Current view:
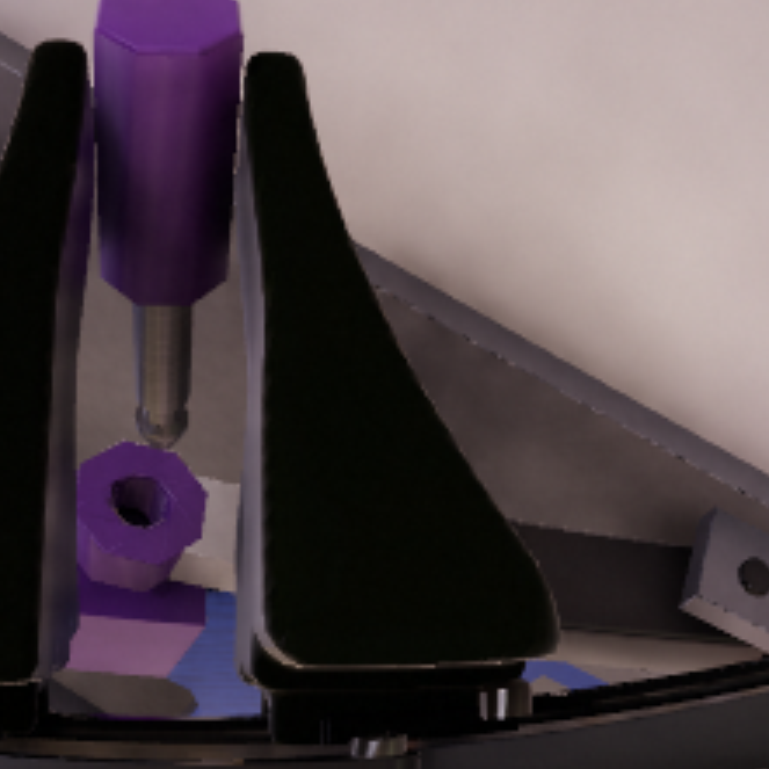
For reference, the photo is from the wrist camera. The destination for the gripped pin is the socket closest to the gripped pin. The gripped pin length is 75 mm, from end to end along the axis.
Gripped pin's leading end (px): x=161, y=440
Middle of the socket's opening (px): x=141, y=501
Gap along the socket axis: 17 mm
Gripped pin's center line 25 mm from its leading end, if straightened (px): x=201, y=346
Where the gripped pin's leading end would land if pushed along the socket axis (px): x=139, y=492
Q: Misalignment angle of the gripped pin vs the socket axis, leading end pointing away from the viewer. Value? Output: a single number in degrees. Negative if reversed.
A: -1
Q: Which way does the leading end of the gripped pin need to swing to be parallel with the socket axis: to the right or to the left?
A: Left
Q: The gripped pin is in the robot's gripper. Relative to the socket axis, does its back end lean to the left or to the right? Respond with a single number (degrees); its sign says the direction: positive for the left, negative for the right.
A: 13
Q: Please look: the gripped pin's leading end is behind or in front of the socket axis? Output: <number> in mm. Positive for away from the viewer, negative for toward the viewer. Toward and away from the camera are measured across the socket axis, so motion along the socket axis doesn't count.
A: 2
